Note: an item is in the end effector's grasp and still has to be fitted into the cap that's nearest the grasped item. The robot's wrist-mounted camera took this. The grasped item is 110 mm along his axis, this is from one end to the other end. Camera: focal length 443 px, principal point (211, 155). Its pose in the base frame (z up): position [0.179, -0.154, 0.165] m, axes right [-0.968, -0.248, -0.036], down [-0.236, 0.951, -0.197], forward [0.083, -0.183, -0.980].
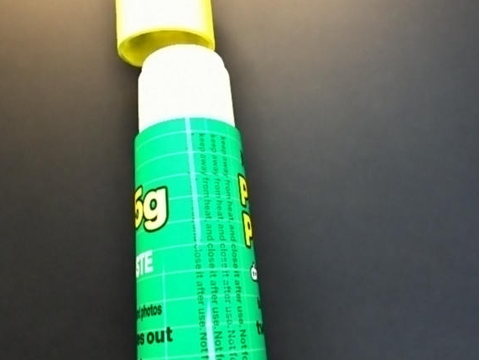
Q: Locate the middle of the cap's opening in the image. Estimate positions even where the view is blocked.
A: (166, 51)
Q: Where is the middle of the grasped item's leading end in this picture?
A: (183, 68)
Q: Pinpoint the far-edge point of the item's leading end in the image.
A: (184, 90)
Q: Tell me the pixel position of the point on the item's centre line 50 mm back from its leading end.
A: (193, 231)
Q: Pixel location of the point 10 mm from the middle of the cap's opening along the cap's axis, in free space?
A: (168, 81)
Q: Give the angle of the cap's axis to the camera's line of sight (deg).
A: 65°
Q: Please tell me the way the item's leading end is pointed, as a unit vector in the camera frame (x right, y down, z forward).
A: [-0.08, -0.91, 0.40]
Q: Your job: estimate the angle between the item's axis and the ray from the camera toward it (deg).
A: 55°
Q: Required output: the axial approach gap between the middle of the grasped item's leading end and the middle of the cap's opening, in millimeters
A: 7.5 mm
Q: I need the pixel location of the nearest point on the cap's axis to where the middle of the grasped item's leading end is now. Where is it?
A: (168, 73)
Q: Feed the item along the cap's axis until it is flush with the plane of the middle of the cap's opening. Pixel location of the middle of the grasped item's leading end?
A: (181, 45)
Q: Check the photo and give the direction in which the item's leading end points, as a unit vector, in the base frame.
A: [0.33, -0.92, -0.21]
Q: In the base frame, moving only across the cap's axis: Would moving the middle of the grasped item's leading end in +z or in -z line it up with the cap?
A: -z
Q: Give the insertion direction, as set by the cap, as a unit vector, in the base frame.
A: [0.32, -0.95, 0.00]
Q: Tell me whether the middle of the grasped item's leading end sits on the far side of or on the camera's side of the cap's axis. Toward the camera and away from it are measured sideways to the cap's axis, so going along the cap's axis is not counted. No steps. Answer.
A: camera's side
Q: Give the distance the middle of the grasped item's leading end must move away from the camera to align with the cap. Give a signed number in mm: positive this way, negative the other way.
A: 3.3
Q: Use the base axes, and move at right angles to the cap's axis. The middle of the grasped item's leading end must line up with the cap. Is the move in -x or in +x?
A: +x
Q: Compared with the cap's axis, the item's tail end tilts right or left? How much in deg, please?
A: left, 1°
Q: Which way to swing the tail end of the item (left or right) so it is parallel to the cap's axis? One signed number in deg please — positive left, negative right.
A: -1
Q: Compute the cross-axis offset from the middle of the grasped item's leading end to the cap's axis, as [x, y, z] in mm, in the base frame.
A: [4.6, 1.6, -2.9]
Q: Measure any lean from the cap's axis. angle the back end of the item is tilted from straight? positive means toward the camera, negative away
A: +12°
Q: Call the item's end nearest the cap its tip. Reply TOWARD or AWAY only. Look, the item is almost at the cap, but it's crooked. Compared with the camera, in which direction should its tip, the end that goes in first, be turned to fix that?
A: TOWARD
